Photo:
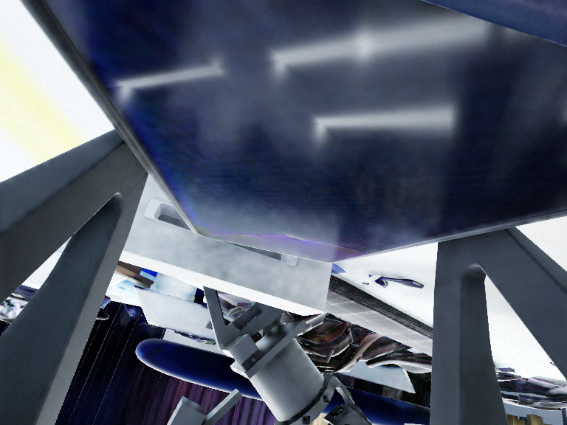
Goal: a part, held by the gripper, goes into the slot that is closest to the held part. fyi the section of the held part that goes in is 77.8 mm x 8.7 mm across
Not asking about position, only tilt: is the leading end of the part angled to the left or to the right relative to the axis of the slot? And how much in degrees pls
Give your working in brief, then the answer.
Leading end at (265, 242)
50 mm back along its center line: (278, 226)
If it were straight, that would be at (300, 211)
The difference has a component of 20.5 px to the left
At about 2.33 px/mm, that's 20.5 / 2.33 = 8.8 mm
Its back end leans asin(8.8 / 50) = 10° that way, so its leading end points to the right
So: Right, 10°
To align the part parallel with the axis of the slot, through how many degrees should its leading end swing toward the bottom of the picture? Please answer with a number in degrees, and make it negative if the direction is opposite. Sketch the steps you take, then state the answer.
Leading end at (265, 242)
50 mm back along its center line: (278, 226)
If it were straight, that would be at (300, 211)
The difference has a component of 17.1 px toward the bottom of the picture
At about 2.32 px/mm, that's 17.1 / 2.32 = 7.4 mm
Its back end leans asin(7.4 / 50) = 9° that way, so its leading end points toward the top of the picture
So: 9
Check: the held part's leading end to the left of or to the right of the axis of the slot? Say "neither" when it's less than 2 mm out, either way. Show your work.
Leading end at (265, 242), slot at (226, 233)
Gap along the axis ≈ 10.4 mm
Pushed straight in, it lands at (260, 247)
Its miss has a component of 34.8 px to the right
Scale that way ≈ 1.72 px/mm
Offset = 34.8 / 1.72 = 20.2 mm
So: Right
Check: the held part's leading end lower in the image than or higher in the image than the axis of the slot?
Lower
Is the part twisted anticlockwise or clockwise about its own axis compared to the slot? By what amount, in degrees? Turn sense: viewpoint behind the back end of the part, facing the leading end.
Anticlockwise, 5°
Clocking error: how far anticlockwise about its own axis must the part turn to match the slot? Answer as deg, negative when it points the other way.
-5
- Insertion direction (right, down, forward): [-0.33, 0.34, 0.88]
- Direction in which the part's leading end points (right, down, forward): [-0.16, 0.22, 0.96]
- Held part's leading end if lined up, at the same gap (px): (229, 228)
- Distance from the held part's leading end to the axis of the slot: 21.1 mm
